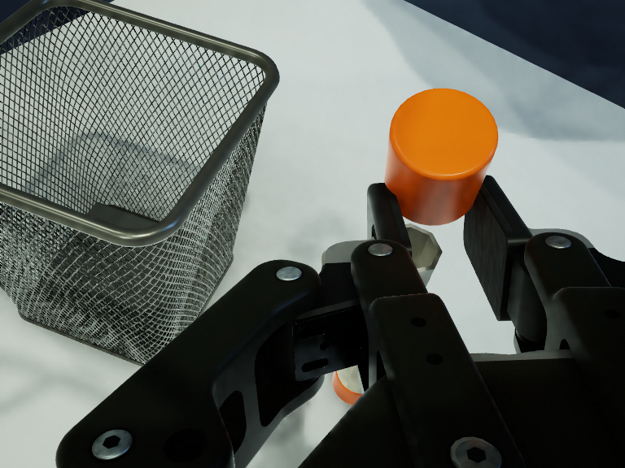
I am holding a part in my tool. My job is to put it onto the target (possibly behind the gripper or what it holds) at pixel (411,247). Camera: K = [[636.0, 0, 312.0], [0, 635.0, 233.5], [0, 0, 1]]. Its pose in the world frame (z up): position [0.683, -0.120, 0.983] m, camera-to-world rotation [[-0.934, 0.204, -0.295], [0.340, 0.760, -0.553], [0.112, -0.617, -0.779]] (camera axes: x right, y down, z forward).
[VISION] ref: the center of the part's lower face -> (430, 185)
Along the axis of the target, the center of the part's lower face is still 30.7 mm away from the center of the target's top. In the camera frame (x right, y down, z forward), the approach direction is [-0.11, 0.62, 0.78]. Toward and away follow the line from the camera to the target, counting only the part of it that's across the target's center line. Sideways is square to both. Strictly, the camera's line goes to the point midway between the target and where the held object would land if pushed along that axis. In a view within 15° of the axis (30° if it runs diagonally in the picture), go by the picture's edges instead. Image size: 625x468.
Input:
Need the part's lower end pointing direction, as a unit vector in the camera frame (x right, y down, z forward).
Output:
[0.05, 0.39, 0.92]
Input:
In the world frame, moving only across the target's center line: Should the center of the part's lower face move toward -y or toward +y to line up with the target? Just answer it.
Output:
-y
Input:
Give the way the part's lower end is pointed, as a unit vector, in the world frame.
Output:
[-0.24, -0.19, -0.95]
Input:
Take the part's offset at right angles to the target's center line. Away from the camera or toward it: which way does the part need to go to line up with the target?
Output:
away
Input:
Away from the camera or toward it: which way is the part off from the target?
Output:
toward
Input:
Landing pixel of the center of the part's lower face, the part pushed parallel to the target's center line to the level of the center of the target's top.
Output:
(404, 254)
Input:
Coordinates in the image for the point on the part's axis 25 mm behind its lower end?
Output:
(443, 134)
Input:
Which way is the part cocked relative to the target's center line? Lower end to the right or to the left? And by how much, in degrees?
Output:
Right, 3 degrees
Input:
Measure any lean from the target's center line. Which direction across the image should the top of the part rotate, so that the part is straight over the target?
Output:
Right
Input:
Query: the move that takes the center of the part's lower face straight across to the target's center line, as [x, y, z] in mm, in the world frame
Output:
[-3.3, -1.6, 0.0]
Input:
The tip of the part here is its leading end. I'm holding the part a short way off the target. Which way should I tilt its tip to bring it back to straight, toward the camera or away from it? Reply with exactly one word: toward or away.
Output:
toward
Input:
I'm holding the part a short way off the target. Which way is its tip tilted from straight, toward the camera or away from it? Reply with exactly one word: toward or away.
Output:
away
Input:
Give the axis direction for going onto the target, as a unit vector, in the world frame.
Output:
[0.00, 0.00, -1.00]
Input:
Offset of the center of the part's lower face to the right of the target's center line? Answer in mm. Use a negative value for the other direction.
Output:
-1.4
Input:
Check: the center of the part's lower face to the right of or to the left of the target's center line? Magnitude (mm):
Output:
Left, 1.4 mm
